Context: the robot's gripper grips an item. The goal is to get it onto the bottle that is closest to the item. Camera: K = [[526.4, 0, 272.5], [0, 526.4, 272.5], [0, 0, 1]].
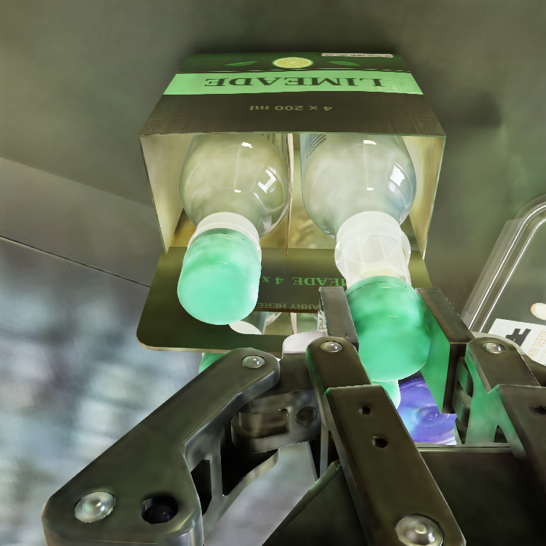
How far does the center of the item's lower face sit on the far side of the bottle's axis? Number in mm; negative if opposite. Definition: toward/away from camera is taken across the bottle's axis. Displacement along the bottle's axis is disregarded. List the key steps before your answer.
Leading end at [377, 306], bottle at [379, 290]
Gap along the axis ≈ 2.1 mm
Pushed straight on, it lands at [377, 302]
Its miss has a component of 11.1 px to the far side
Scale that way ≈ 2.38 px/mm
Offset = 11.1 / 2.38 = 4.7 mm
Answer: +4.7

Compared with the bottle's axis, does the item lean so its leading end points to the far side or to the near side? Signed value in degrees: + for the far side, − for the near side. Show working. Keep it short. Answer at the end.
Leading end at [377, 306]
20 mm back along its center line: [388, 351]
If it were straight, that would be at [386, 352]
The difference has a component of 0.8 px to the near side
At about 2.42 px/mm, that's 0.8 / 2.42 = 0.3 mm
Its back end leans asin(0.3 / 20) = 1° that way, so its leading end points to the far side
Answer: +1
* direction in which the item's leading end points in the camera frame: [0.02, -0.59, 0.81]
